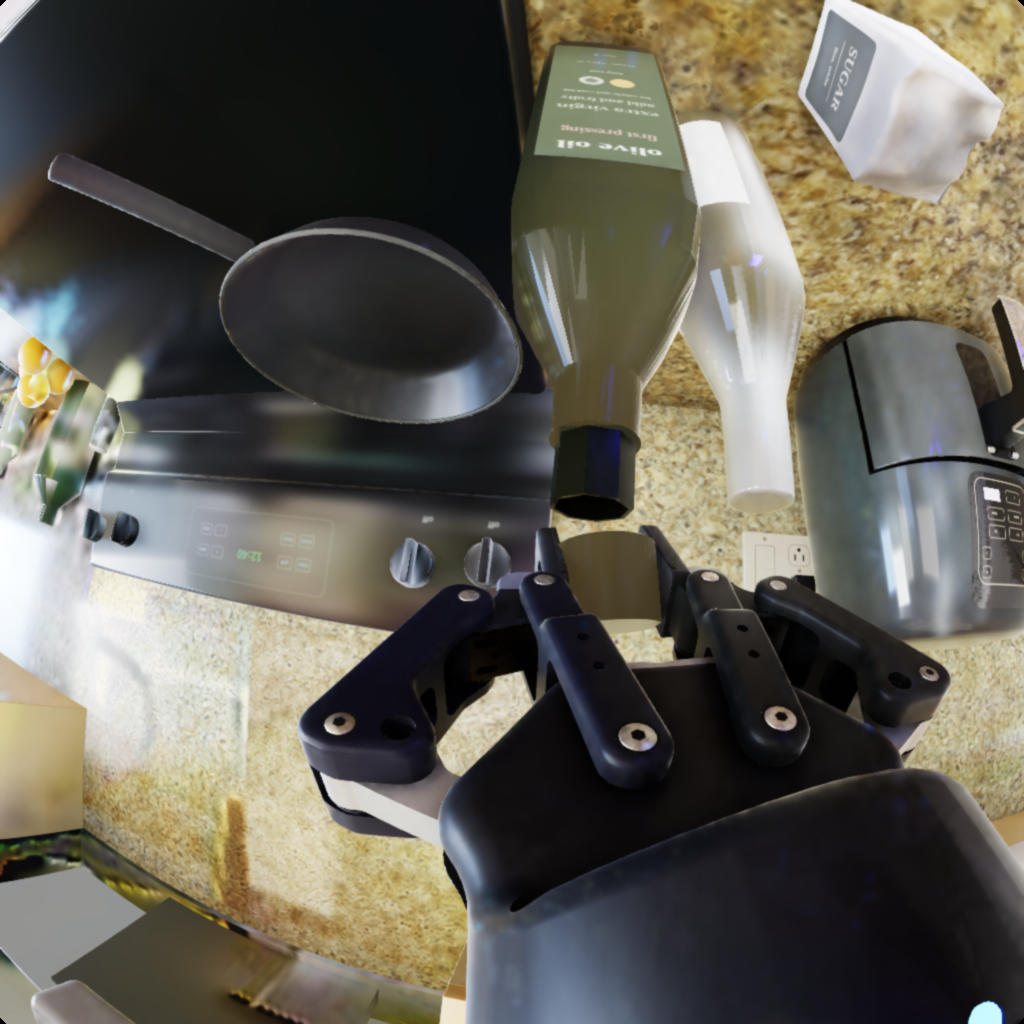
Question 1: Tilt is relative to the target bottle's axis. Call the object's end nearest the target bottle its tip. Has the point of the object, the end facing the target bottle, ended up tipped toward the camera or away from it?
Away from it

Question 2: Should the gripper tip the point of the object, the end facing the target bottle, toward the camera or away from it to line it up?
Toward the camera

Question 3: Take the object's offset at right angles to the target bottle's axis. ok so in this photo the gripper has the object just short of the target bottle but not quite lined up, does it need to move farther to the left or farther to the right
farther to the left

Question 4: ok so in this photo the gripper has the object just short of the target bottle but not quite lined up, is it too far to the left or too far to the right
too far to the right

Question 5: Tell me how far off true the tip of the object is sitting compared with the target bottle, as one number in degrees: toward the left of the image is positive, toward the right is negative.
7.5°

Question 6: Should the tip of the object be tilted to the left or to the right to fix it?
The tip should be tilted to the right.

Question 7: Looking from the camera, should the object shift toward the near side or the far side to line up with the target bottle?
Near side
